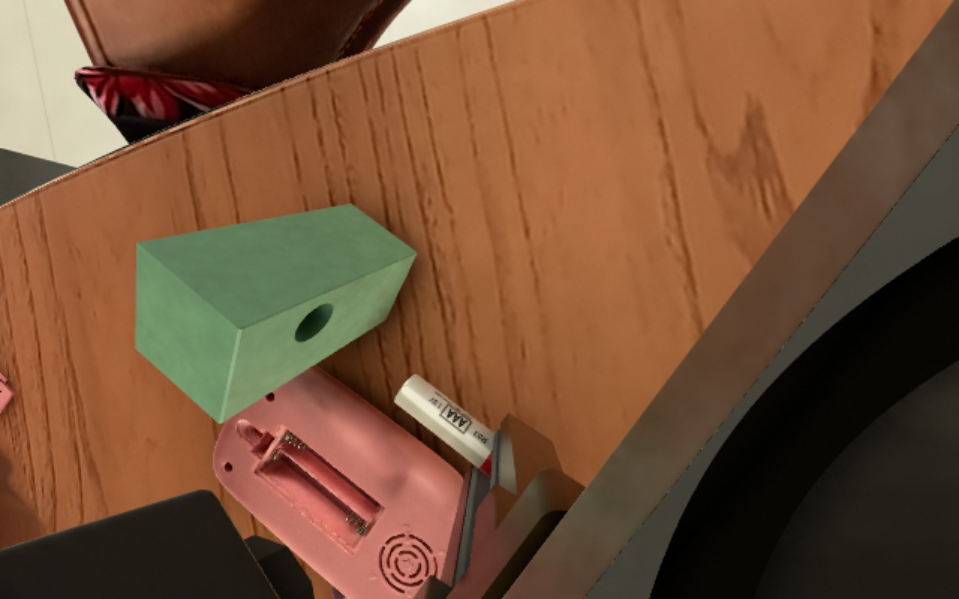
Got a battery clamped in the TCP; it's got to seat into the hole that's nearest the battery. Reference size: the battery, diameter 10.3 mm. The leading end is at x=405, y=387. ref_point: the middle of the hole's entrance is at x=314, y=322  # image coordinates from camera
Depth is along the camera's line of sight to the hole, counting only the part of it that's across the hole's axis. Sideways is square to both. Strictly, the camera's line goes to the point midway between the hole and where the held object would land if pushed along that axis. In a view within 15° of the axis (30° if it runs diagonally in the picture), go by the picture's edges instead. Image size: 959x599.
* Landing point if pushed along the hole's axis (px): x=321, y=320
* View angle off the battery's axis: 78 deg
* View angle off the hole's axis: 66 deg
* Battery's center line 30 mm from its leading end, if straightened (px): x=484, y=451
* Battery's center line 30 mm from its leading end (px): x=486, y=450
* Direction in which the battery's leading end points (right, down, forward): [-0.81, -0.56, 0.18]
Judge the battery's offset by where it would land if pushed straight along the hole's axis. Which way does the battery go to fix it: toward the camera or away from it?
Toward the camera, 2.3 mm.
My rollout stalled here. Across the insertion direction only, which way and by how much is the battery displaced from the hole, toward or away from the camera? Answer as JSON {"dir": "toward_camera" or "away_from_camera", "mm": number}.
{"dir": "away_from_camera", "mm": 2.3}
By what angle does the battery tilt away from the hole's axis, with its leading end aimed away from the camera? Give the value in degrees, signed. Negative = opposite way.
3
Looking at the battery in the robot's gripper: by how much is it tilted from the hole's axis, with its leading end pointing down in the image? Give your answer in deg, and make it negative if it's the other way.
1
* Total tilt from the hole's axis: 3 deg
